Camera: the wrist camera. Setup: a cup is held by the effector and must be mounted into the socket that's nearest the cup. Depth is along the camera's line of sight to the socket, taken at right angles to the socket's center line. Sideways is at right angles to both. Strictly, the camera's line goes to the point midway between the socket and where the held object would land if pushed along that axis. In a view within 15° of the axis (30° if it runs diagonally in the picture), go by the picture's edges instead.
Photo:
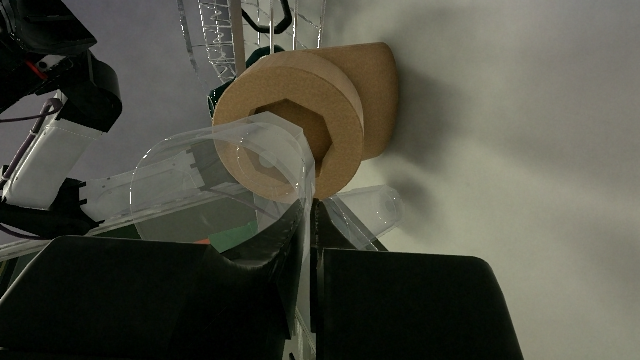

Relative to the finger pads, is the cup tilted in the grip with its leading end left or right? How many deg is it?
Right, 4 degrees
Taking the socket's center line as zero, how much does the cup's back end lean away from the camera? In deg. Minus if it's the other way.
-10
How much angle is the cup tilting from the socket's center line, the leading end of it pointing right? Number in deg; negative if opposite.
5
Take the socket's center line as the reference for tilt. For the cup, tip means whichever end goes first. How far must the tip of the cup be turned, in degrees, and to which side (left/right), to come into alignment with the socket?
5 degrees, left
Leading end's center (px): [269, 157]
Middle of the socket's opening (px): [287, 145]
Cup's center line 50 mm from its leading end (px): [246, 187]
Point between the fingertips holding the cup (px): [309, 195]
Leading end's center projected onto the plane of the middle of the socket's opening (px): [275, 143]
